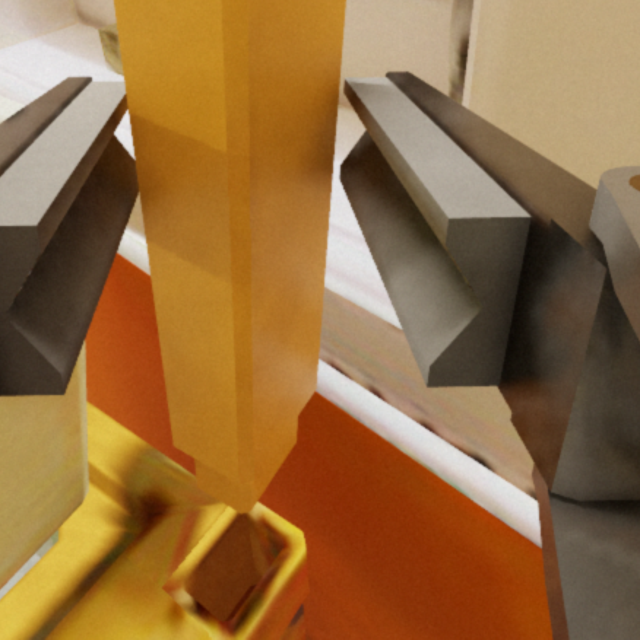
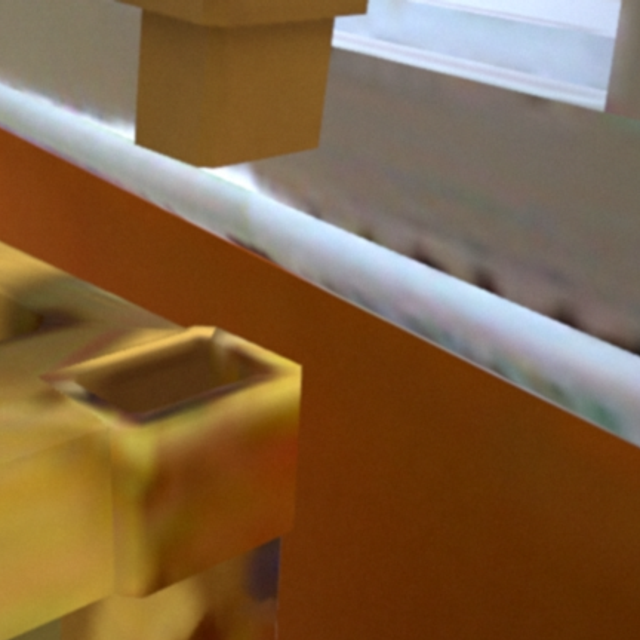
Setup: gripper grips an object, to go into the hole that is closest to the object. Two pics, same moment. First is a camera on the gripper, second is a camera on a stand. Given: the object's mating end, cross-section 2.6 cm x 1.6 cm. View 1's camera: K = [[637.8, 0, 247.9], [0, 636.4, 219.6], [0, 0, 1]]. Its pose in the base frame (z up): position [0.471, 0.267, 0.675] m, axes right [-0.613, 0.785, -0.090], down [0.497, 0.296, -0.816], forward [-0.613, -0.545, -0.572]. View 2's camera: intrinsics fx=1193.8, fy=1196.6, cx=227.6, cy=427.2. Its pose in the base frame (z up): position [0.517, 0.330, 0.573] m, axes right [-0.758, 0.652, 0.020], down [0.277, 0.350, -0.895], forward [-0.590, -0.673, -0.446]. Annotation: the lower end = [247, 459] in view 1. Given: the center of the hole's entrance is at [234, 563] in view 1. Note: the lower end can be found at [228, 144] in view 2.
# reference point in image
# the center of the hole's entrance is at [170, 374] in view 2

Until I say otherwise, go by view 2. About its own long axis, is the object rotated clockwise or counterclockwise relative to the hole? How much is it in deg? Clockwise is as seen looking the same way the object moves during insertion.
Counterclockwise, 5.6°
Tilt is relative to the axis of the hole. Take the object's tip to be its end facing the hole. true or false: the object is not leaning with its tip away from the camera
false
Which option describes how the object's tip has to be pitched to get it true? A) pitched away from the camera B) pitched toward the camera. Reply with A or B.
B
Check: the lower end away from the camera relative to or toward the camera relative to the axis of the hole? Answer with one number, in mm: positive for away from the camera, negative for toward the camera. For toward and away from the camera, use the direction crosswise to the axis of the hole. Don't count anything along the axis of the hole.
+7.1
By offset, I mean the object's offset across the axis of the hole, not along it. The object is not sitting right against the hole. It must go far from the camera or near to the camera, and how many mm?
Near to the camera, by 7.1 mm.
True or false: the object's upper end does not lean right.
false
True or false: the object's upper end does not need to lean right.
true
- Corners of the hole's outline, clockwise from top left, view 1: [240, 507], [288, 541], [227, 627], [178, 585]
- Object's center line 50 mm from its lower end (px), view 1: [244, 318]
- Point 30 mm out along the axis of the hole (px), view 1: [222, 501]
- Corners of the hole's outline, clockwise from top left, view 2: [65, 378], [202, 336], [273, 369], [133, 417]
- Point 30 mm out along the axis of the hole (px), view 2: [170, 182]
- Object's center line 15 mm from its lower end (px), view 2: [238, 39]
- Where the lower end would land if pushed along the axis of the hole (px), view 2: [224, 356]
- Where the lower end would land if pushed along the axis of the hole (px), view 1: [258, 531]
